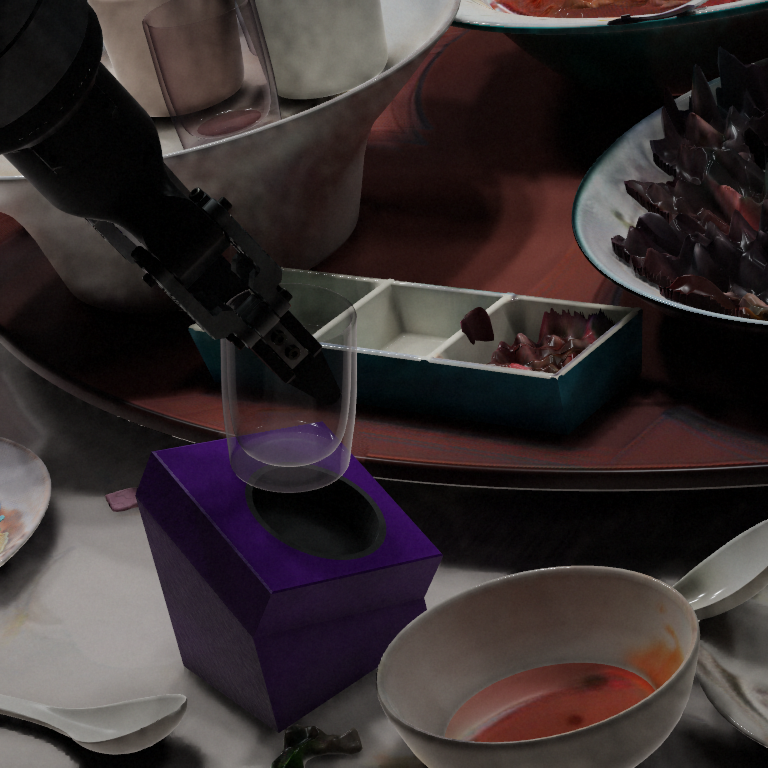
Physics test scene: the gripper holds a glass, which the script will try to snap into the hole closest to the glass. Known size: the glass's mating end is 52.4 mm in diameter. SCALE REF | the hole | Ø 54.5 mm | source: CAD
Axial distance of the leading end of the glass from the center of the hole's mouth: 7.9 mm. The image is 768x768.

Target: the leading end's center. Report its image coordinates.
[289, 462]
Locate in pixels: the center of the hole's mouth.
[316, 510]
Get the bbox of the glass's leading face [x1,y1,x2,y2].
[230, 431, 349, 494]
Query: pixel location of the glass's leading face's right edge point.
[348, 468]
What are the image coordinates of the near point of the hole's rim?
[301, 546]
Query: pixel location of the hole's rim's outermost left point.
[254, 484]
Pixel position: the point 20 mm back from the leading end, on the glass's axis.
[289, 420]
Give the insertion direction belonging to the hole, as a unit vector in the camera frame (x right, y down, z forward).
[-0.33, 0.78, 0.54]
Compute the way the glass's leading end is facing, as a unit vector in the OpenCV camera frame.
[-0.01, 0.86, 0.50]
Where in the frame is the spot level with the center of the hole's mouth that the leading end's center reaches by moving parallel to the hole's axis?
[284, 476]
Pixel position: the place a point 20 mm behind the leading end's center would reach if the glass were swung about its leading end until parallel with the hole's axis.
[305, 424]
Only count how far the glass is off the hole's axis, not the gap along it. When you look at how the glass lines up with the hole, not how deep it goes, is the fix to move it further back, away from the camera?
No
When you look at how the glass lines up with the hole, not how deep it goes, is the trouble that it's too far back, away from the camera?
Yes
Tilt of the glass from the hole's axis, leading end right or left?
Right
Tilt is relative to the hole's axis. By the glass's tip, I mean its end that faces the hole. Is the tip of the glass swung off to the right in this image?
Yes.
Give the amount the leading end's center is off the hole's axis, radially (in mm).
22
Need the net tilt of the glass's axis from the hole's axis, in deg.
19
